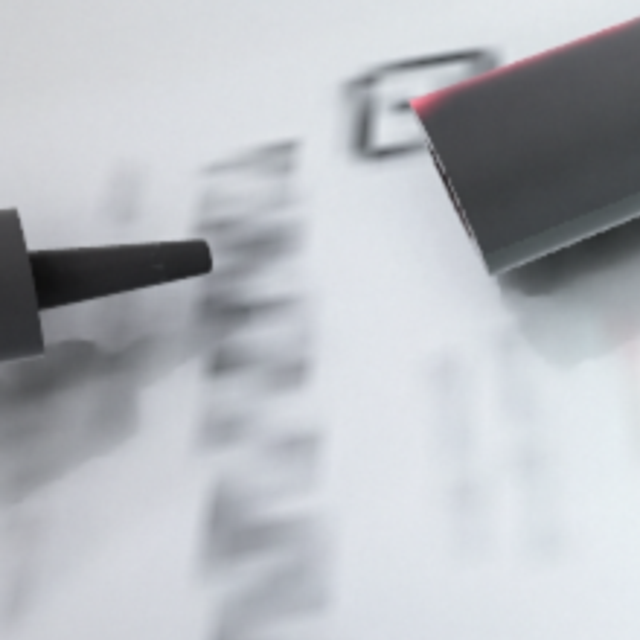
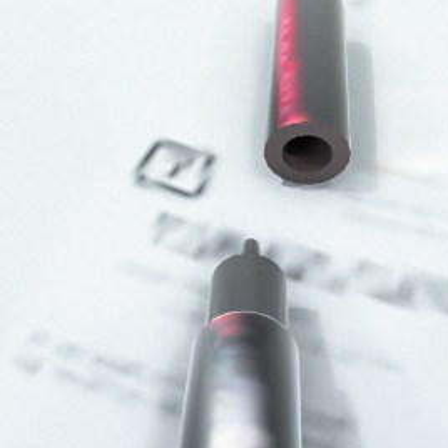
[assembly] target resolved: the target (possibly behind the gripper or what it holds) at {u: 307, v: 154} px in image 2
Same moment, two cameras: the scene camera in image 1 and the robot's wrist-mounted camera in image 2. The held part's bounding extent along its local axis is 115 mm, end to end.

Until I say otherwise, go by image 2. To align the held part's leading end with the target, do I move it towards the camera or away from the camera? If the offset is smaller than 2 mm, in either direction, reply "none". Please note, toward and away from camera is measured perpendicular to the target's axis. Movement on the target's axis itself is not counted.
Towards

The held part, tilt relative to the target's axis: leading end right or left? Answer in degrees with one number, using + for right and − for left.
-1

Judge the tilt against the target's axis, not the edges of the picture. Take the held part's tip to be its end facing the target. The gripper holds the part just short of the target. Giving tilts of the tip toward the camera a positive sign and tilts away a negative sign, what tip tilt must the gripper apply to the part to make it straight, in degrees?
+19°

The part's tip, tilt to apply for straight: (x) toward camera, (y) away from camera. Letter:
x
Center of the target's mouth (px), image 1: [449, 189]
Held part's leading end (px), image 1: [209, 255]
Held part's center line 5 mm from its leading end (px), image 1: [139, 266]
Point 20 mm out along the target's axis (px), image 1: [188, 291]
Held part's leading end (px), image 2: [251, 244]
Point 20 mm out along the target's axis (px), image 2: [305, 238]
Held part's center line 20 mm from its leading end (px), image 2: [247, 314]
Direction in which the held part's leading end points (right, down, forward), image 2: [0.00, -0.27, 0.96]
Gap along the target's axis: 18 mm
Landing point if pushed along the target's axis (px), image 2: [257, 167]
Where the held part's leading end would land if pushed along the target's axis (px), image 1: [435, 168]

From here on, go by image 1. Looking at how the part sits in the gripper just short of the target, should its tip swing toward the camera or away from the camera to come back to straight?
Its tip should swing 12° toward the camera.
